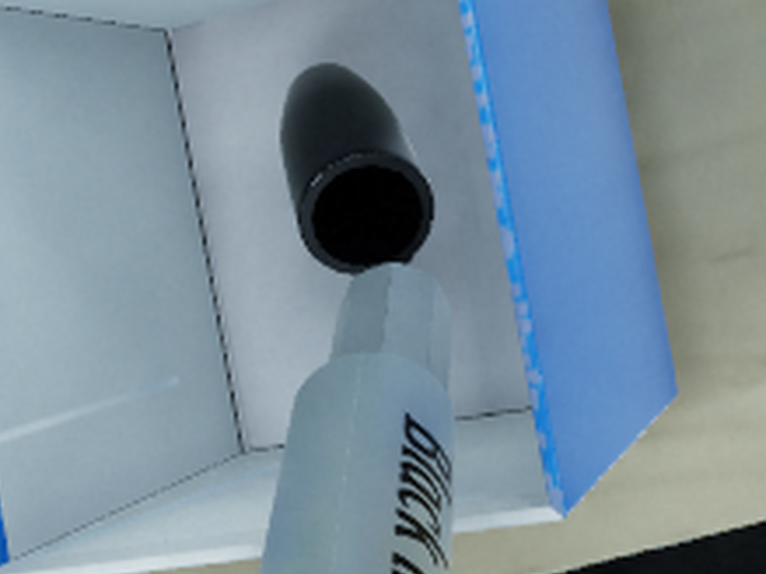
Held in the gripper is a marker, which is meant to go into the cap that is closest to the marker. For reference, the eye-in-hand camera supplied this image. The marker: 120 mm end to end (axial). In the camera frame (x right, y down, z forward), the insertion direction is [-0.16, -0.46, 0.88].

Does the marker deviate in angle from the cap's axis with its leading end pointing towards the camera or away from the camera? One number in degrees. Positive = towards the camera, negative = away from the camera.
-4.2

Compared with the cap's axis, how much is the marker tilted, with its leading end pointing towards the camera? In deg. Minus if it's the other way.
-4.2

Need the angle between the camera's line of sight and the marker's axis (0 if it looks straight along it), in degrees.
30.8

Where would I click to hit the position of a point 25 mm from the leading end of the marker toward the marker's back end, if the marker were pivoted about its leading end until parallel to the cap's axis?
[429, 409]

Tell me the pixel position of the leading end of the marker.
[395, 311]

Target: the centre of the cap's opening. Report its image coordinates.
[367, 216]

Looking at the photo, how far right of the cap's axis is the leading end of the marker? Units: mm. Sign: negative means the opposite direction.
-0.7

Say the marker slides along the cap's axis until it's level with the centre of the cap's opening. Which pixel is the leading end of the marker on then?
[366, 226]

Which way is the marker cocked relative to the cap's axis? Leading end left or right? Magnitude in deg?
12.7° right

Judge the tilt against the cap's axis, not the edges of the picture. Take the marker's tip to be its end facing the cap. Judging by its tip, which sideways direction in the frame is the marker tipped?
Right

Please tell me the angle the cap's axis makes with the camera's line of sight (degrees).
28.6
